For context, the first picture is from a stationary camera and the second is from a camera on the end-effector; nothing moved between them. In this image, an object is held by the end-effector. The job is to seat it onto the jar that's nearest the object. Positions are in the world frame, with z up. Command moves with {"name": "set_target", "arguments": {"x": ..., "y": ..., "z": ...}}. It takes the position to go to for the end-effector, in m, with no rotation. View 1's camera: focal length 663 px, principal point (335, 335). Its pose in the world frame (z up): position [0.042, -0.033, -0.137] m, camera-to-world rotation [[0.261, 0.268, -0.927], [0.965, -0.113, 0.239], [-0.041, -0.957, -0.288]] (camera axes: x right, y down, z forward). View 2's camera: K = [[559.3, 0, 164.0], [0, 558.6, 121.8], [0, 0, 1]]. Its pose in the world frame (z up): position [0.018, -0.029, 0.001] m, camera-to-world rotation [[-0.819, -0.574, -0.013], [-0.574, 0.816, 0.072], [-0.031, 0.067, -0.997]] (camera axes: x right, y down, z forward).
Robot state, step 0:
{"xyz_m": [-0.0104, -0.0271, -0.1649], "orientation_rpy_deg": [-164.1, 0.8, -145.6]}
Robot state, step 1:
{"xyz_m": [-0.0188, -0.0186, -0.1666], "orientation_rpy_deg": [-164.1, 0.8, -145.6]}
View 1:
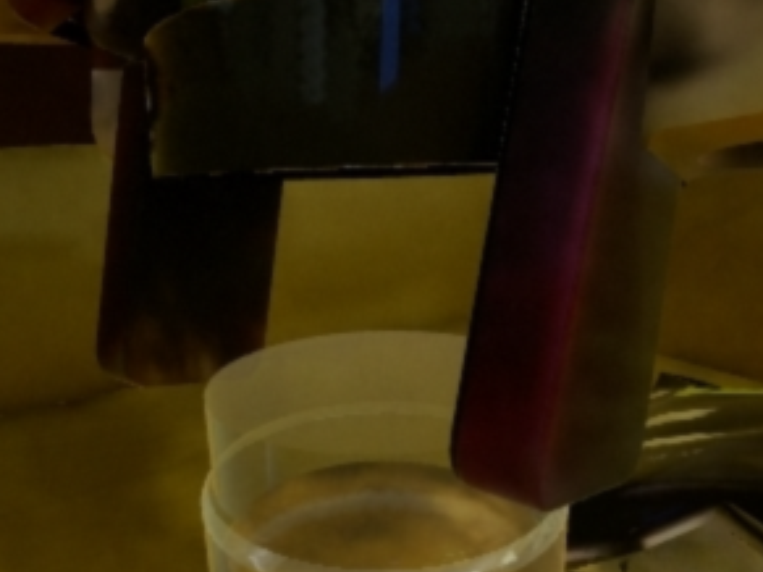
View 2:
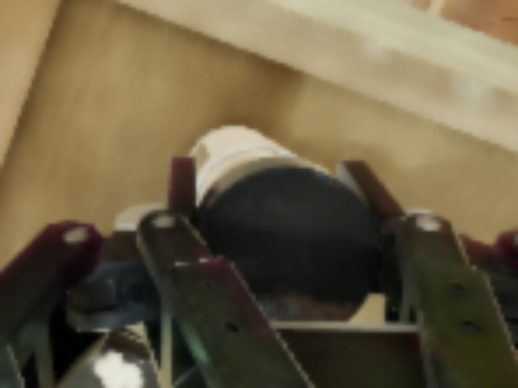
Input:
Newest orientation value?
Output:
[-164.1, 0.8, -145.6]

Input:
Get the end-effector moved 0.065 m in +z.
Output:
{"name": "set_target", "arguments": {"x": -0.0188, "y": -0.0186, "z": -0.1016}}
